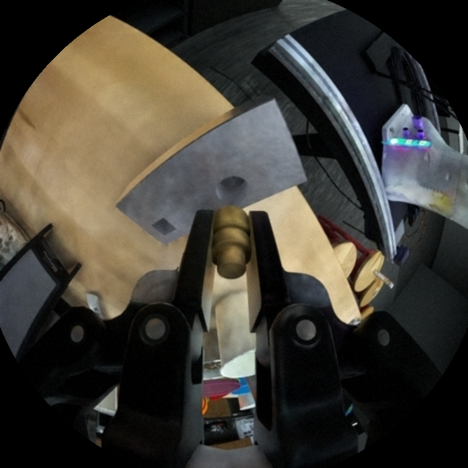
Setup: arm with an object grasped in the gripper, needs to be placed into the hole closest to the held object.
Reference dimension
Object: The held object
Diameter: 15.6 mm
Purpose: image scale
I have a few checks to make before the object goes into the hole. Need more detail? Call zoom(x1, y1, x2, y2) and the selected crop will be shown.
zoom(150, 140, 300, 290)
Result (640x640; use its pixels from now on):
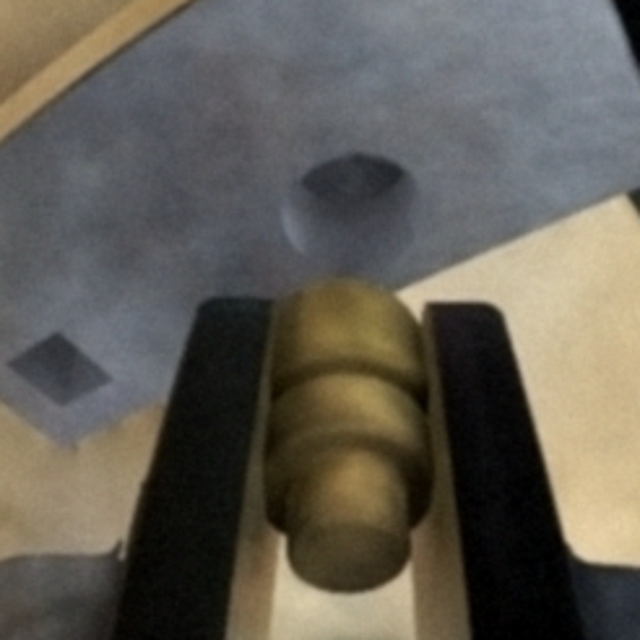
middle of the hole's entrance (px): [353, 214]
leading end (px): [340, 351]
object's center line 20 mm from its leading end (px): [345, 513]
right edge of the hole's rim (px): [426, 212]
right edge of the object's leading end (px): [426, 347]
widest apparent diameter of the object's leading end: 168 px
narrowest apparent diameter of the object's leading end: 140 px
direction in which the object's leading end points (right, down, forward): [-0.04, -0.62, 0.78]
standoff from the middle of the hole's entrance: 21 mm
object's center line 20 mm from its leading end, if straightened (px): [347, 543]
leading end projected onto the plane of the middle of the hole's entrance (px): [336, 218]
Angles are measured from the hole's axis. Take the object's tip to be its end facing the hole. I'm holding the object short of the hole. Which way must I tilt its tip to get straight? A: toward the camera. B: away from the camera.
A
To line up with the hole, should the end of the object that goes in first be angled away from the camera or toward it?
toward
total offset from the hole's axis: 2 mm
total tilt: 11 degrees
